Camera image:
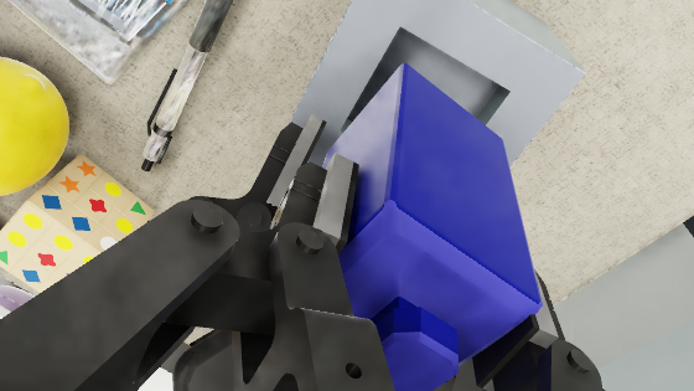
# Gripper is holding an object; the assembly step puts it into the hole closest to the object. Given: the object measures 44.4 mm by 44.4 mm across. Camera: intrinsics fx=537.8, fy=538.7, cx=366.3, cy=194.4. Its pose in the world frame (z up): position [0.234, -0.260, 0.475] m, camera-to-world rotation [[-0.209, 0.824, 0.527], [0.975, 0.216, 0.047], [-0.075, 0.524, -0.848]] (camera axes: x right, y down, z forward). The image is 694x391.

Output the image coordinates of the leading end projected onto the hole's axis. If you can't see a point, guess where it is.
[423, 146]

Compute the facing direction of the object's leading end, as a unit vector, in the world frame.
[-0.05, 0.01, -1.00]

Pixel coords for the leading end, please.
[412, 146]

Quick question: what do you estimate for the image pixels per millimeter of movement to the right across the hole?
2.5

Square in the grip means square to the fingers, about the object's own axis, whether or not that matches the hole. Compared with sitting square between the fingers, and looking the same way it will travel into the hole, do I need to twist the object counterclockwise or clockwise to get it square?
counterclockwise

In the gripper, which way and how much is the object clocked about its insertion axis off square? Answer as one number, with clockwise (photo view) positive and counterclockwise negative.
10°

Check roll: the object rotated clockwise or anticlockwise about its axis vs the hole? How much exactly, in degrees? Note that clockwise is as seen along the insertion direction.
9° clockwise

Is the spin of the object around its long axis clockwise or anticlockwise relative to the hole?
clockwise

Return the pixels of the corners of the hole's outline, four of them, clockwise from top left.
[399, 25], [511, 90], [440, 186], [338, 132]

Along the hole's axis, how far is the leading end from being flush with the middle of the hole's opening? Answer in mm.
30.6 mm

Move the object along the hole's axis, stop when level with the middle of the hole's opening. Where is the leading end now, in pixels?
[413, 112]

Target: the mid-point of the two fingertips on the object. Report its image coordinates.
[413, 234]

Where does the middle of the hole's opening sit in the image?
[422, 112]

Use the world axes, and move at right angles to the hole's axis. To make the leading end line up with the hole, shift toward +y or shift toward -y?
+y

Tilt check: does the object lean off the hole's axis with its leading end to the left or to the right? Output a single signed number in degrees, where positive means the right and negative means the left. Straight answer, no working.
1

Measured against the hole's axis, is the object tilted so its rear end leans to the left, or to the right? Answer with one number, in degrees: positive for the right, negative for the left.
-1

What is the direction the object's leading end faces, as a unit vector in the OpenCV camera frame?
[0.09, -0.56, 0.82]

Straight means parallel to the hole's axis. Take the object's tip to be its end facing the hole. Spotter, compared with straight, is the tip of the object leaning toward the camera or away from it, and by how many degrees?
Toward the camera, 3°

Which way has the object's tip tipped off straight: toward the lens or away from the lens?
Toward the lens, by 3°.

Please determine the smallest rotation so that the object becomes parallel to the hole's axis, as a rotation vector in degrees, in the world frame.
[-1, -3, 0]
